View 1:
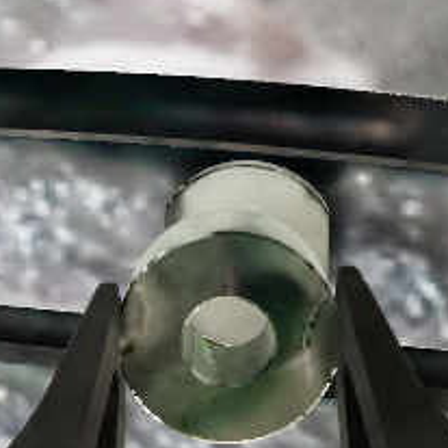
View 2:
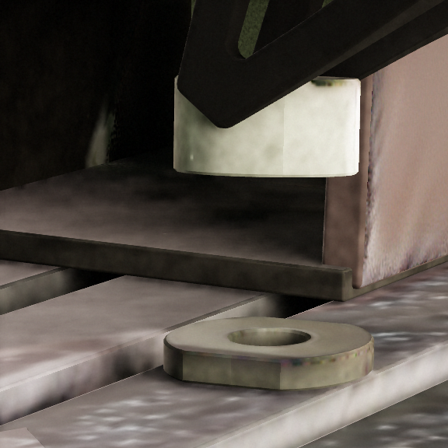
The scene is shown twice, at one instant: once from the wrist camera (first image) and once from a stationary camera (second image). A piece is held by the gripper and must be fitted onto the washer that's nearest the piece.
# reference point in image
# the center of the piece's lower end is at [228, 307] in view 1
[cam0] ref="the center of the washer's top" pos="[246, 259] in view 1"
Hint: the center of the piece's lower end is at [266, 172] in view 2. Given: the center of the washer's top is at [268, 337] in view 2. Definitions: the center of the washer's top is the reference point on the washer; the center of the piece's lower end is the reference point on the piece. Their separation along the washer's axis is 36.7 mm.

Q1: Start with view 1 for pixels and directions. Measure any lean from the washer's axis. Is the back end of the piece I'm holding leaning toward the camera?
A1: Yes.

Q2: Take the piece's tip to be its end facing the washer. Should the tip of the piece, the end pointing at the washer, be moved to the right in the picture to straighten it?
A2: Yes

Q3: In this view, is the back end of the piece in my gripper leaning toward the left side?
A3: No

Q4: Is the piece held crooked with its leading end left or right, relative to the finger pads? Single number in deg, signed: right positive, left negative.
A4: 0
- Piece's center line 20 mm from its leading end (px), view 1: [228, 341]
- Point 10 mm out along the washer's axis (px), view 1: [242, 271]
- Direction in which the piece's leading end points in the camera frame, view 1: [0.02, -0.33, 0.94]
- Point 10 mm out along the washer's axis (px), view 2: [268, 292]
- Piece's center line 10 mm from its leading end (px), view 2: [266, 125]
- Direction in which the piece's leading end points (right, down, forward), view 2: [-0.02, 1.00, 0.09]
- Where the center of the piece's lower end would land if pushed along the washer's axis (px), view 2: [266, 337]
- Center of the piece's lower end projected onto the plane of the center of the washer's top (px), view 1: [244, 258]
